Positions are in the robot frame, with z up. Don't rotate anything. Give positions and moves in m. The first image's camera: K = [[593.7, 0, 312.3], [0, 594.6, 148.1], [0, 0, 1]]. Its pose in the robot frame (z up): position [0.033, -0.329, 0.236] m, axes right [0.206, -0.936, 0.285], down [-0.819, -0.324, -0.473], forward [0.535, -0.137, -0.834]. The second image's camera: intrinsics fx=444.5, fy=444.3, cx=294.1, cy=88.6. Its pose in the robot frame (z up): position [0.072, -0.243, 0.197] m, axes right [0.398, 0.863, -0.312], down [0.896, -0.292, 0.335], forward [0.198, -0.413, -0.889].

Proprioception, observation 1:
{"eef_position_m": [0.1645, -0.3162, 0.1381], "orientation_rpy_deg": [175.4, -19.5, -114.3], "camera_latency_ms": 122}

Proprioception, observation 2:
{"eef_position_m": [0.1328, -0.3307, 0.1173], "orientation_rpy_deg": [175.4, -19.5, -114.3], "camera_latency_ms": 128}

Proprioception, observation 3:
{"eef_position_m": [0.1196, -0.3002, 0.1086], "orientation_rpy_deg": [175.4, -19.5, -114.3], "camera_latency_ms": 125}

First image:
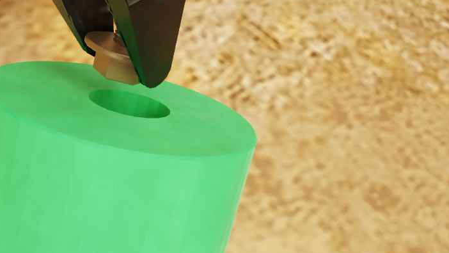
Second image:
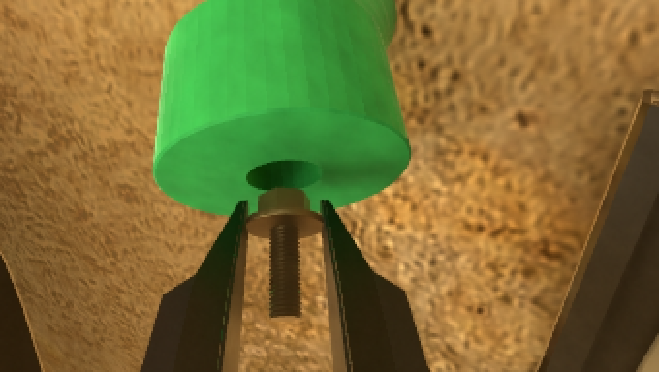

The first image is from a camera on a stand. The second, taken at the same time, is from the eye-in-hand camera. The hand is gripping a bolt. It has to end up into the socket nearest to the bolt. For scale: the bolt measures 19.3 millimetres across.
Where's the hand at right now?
[0.1196, -0.3002, 0.1086]
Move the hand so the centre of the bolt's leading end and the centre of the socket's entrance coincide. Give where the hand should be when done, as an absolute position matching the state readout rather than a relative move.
[0.1187, -0.3034, 0.0992]
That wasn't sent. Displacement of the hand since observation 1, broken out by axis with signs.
[-0.0449, 0.0160, -0.0295]
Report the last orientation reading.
[175.4, -19.5, -114.3]
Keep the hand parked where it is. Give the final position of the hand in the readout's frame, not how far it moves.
[0.1196, -0.3002, 0.1086]
